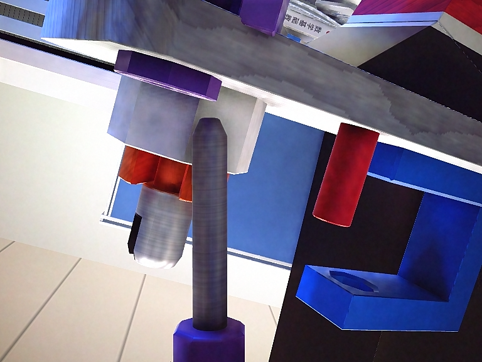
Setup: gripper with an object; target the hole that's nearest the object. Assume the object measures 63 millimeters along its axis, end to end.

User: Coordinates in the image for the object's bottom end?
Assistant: (209, 118)
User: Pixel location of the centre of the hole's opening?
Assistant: (165, 86)
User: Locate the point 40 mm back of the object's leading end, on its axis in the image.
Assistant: (209, 318)
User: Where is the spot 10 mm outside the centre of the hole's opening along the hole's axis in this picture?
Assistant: (151, 139)
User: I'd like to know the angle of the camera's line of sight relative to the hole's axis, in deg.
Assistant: 88°
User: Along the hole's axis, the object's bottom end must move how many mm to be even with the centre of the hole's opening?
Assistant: 3.3 mm
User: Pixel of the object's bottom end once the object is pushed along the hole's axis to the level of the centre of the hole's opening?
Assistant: (214, 101)
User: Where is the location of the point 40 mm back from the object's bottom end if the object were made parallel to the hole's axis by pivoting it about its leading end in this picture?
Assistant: (156, 307)
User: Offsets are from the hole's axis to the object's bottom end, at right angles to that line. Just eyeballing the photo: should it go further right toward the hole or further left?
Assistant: It should go further left.
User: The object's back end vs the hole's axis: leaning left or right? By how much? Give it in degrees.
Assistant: right, 16°
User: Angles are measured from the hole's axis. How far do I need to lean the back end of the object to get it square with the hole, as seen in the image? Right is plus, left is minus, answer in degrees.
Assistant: -16°
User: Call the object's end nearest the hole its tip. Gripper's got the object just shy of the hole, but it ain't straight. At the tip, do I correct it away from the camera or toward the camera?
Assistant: Toward
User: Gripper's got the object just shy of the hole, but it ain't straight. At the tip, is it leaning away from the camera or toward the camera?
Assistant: Away
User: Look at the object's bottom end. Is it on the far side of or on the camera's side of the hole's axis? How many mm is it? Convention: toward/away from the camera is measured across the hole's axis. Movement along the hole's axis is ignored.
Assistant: Hard to tell from this view: somewhere between 4.0 mm to the camera's side and 9.0 mm to the far side. A closer look or another angle would help.
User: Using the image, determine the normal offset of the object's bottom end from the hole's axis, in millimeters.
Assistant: 10.5 mm
